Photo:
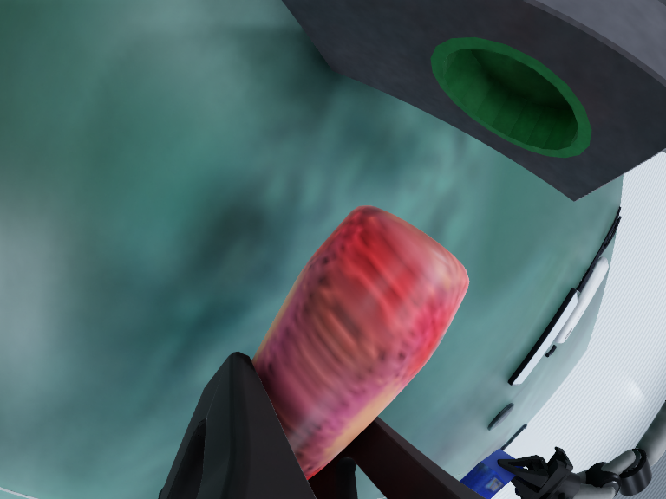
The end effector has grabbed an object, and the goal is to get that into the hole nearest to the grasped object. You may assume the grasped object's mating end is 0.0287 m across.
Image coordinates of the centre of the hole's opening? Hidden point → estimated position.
(508, 103)

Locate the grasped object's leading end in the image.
(416, 238)

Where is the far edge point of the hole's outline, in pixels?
(493, 128)

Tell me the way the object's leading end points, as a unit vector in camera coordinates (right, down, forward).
[0.56, -0.83, -0.02]

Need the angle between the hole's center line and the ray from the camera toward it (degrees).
61°

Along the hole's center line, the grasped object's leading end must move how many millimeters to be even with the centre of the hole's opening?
34.3 mm

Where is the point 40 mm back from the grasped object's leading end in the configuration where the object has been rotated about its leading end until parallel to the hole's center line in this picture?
(309, 393)

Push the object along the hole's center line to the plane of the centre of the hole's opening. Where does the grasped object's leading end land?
(500, 98)

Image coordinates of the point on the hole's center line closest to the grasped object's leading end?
(425, 243)

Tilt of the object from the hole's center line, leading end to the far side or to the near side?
far side

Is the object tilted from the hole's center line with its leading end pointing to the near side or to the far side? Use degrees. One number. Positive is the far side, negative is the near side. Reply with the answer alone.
7

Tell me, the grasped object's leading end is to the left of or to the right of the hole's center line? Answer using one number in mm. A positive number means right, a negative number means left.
-1.9

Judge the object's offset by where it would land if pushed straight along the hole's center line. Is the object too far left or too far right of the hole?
left

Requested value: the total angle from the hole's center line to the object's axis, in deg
7°
